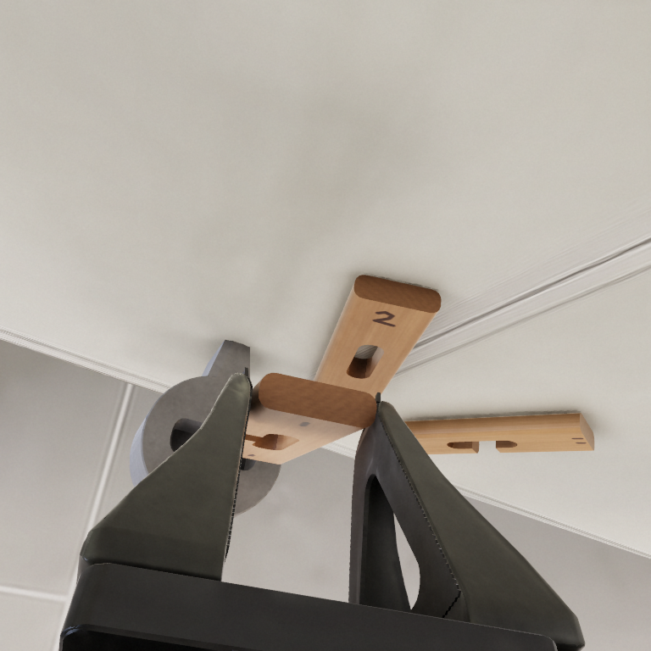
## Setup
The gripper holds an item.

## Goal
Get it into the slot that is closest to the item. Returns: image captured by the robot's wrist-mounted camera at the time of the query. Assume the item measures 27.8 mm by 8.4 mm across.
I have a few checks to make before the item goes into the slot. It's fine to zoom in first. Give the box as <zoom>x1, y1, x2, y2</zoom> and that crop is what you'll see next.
<zoom>140, 270, 430, 560</zoom>
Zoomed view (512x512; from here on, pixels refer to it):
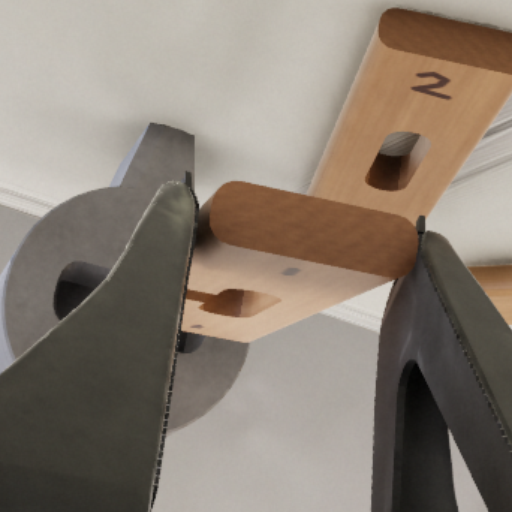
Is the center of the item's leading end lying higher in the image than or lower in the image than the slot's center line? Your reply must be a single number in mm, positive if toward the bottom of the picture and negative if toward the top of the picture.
5
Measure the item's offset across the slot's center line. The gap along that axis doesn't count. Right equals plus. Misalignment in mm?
7 mm
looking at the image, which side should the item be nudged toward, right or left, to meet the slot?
left
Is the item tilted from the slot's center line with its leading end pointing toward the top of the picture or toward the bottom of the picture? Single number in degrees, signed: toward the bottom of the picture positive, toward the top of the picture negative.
-7
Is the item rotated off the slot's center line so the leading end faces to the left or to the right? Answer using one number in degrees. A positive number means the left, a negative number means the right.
-6
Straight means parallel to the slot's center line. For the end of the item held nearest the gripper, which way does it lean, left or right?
left
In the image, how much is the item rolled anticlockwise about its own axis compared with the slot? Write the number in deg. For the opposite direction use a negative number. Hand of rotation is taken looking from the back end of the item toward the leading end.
3
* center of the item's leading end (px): [193, 310]
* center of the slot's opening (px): [132, 307]
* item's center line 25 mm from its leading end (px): [218, 294]
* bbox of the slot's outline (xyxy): [53, 261, 208, 353]
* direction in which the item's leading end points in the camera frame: [-0.27, 0.27, 0.93]
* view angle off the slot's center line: 19°
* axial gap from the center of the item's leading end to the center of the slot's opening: 21 mm
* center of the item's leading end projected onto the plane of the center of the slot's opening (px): [164, 334]
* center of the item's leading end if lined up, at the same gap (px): [159, 281]
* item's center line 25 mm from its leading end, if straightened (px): [233, 278]
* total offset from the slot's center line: 9 mm
